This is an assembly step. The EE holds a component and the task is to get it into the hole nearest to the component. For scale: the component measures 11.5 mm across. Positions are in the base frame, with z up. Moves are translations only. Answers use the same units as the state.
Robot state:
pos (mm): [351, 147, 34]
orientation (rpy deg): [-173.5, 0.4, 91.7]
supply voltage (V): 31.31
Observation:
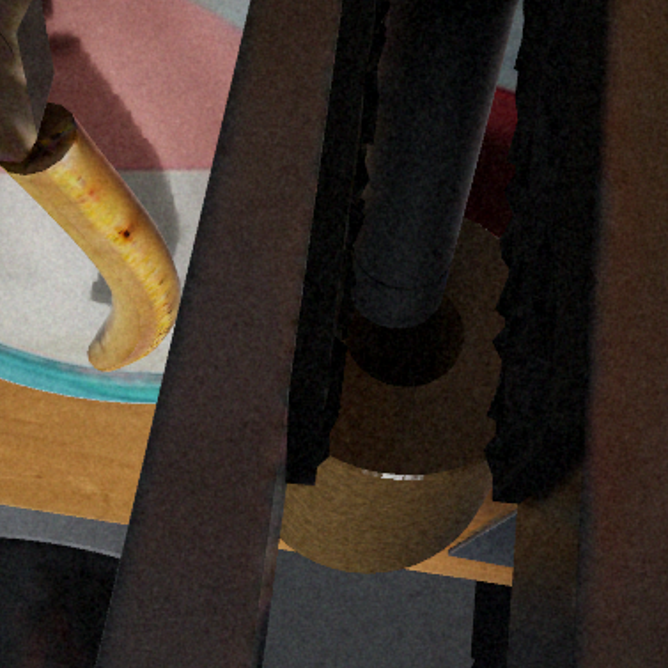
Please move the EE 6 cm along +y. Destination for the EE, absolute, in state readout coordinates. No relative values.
[351, 207, 34]
